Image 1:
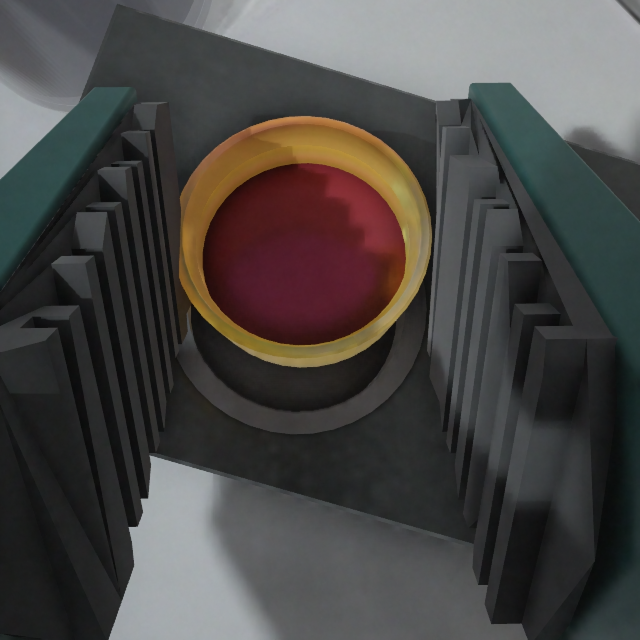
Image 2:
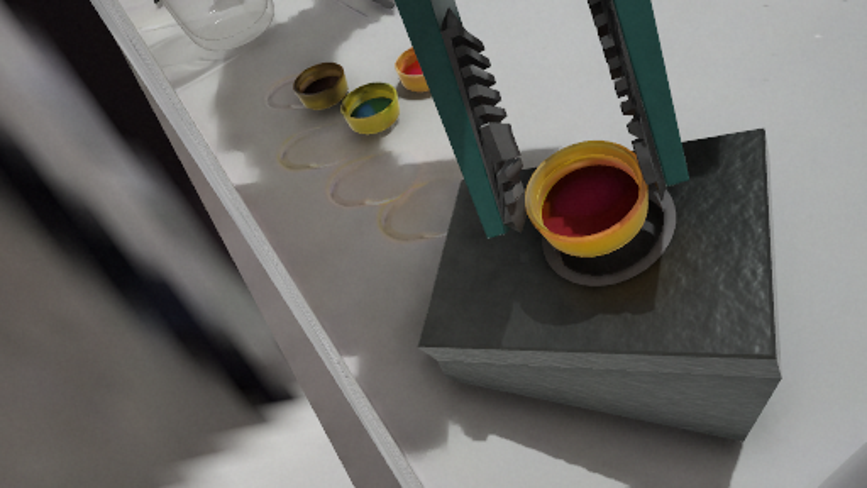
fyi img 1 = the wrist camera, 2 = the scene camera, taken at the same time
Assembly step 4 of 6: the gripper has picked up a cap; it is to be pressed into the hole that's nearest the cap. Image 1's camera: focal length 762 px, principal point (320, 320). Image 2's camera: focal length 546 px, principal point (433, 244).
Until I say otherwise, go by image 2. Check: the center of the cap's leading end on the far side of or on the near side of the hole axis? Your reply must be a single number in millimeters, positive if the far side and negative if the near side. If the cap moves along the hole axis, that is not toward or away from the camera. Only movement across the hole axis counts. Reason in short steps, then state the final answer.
Image 2: leading end at (592, 212), hole at (604, 226)
Image 1: leading end at (304, 264), hole at (297, 302)
Let g be the gap along the axis, d the offset away from image 2's camera, and s the offset to the right in image 2
s ≈ -0.7 mm
In image 2 it looks 4.3 mm out along the axis: 0.61 g + 0.8 d = 4.3
In image 1 it looks 4.4 mm out along the axis: 0.23 g - 0.85 d - 0.47 s = 4.4
Solving: g = 9.8 mm, d = -2.1 mm
Answer: -2.1

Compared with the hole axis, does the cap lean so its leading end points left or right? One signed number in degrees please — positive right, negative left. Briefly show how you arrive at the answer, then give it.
Leading end at (592, 212)
10 mm back along its center line: (582, 188)
If it were straight, that would be at (577, 187)
The difference has a component of 3.9 px right
At about 4.66 px/mm, that's 3.9 / 4.66 = 0.8 mm
Its back end leans asin(0.8 / 10) = 5° that way, so its leading end points left
Answer: -5

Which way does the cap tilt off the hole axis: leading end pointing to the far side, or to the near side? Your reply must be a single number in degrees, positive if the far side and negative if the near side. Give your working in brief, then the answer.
Leading end at (592, 212)
10 mm back along its center line: (582, 188)
If it were straight, that would be at (577, 187)
The difference has a component of 3.1 px to the near side
At about 3.35 px/mm, that's 3.1 / 3.35 = 0.9 mm
Its back end leans asin(0.9 / 10) = 5° that way, so its leading end points to the far side
Answer: +5
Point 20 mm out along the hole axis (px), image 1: (310, 258)
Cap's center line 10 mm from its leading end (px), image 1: (301, 231)
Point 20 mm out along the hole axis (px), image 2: (576, 179)
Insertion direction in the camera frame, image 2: [0.53, 0.50, 0.68]
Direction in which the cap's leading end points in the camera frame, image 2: [0.44, 0.47, 0.76]
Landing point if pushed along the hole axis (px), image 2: (605, 233)
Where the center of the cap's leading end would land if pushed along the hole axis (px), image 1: (299, 285)
